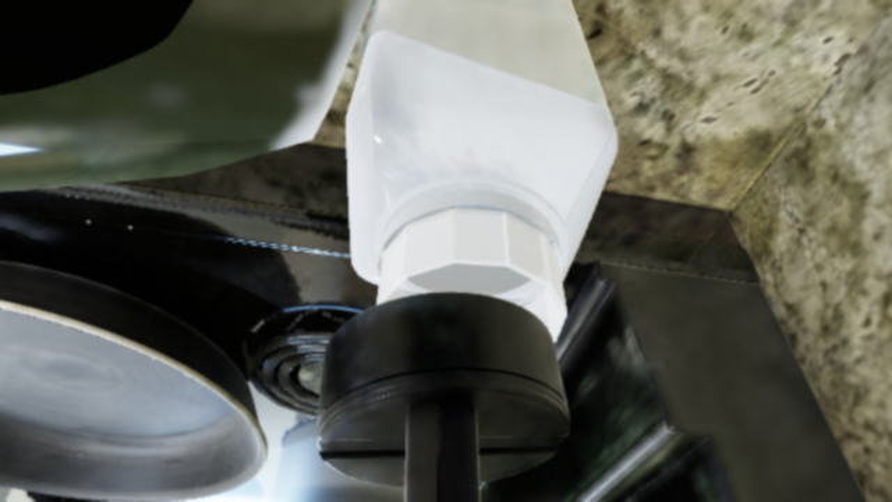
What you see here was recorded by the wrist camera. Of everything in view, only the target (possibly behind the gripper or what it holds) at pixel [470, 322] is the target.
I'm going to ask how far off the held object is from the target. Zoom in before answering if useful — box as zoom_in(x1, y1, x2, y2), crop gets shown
zoom_in(250, 82, 670, 502)
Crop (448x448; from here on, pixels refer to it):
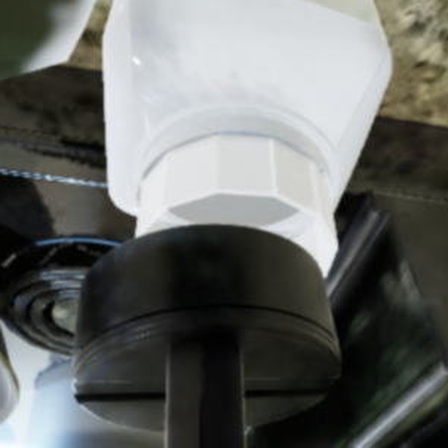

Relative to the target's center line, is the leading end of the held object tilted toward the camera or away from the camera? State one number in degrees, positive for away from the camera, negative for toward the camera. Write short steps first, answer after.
If it were straight, the held object would be seen about 59° from end-on
It's seen about 60° from end-on
Its back end leans 60 - 59 = 1° away from the camera, so its leading end points toward the camera
Answer: -1

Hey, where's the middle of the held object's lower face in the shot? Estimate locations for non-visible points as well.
[202, 295]

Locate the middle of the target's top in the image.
[235, 256]

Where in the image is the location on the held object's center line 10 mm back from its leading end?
[205, 336]

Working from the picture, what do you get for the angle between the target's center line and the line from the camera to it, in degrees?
55

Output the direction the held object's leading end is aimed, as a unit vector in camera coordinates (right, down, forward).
[-0.06, -0.75, 0.66]

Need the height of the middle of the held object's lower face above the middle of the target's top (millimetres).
11.0

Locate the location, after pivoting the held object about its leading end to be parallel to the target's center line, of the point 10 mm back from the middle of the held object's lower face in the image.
[201, 335]

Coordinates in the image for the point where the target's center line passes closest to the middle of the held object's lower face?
[235, 296]
